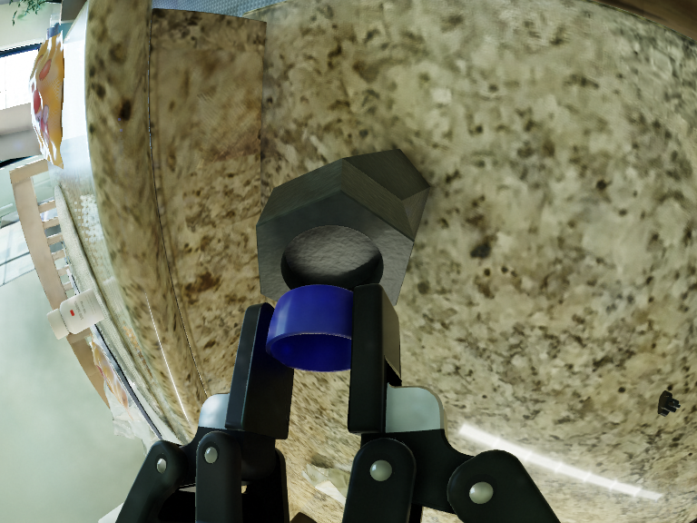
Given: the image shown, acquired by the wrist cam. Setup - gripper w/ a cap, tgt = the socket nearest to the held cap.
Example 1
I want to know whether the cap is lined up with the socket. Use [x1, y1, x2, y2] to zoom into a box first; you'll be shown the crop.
[220, 210, 450, 440]
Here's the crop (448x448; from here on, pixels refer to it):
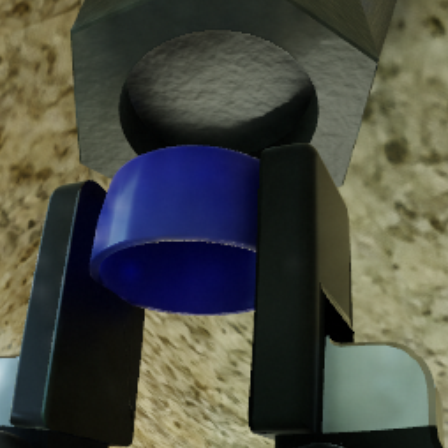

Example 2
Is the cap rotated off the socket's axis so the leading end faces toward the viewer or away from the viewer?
Toward

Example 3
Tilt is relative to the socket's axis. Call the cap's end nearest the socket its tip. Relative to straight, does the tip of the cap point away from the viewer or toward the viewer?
toward

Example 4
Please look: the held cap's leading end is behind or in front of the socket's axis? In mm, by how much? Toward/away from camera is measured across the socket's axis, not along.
0.3 mm behind

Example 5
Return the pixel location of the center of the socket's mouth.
(218, 117)

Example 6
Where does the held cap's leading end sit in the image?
(200, 191)

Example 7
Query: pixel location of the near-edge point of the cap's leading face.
(203, 139)

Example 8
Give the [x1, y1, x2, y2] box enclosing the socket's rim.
[118, 30, 318, 188]

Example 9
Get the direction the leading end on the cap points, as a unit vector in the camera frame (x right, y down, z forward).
[0.02, -0.79, 0.62]

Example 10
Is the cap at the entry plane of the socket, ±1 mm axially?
No

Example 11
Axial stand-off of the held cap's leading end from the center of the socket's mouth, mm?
17.9 mm

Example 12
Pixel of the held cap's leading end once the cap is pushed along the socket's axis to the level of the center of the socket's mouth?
(206, 118)
